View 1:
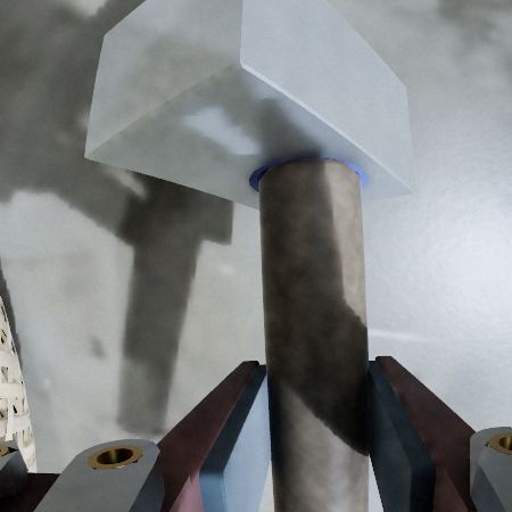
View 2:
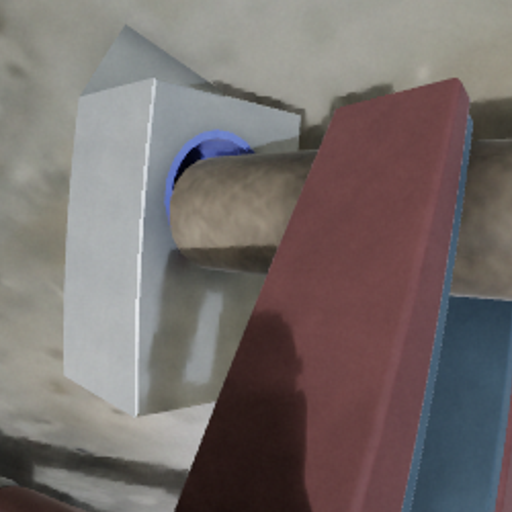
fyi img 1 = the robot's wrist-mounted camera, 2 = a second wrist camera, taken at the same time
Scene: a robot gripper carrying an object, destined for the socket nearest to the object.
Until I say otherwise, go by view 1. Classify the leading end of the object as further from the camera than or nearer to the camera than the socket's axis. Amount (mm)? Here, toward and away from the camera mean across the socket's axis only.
4.8 mm nearer
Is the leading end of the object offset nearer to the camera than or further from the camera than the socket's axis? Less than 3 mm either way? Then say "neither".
nearer
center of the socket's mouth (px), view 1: (308, 181)
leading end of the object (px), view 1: (309, 175)
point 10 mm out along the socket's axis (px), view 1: (309, 218)
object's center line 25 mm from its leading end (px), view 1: (313, 276)
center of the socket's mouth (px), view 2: (219, 196)
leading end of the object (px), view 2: (209, 213)
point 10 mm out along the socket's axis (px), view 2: (249, 197)
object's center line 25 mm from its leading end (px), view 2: (292, 215)
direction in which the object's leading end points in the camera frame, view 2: [-0.78, -0.01, 0.62]
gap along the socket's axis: 0.4 mm
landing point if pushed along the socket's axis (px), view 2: (208, 213)
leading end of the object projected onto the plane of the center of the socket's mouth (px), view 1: (309, 173)
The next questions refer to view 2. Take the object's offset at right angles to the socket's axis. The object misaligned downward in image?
Yes
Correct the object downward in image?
No
